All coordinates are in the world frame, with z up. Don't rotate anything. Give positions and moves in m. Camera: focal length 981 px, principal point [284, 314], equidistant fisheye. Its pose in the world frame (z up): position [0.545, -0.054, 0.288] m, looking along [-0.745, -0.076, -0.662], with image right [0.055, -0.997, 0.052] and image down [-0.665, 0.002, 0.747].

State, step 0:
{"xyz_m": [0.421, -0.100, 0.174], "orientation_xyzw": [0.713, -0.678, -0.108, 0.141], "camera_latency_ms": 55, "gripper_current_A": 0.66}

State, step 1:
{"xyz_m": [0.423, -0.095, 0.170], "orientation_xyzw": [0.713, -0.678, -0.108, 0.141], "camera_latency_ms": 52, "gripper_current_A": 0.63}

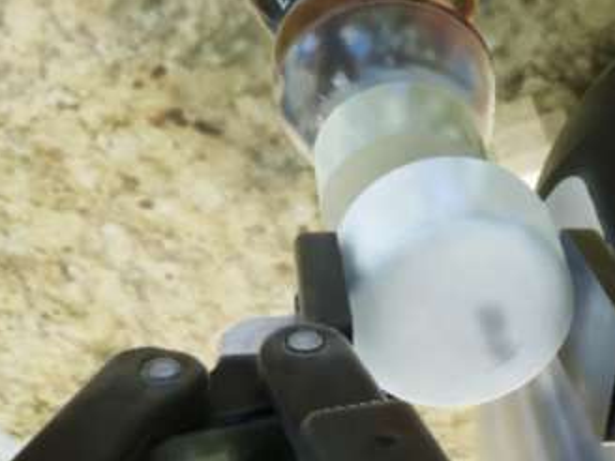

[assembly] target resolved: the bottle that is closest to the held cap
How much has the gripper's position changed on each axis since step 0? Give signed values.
[0.002, 0.005, -0.004]
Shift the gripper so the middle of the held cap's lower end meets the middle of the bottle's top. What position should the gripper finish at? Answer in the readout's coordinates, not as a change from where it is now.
[0.419, -0.092, 0.150]
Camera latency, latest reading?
52 ms
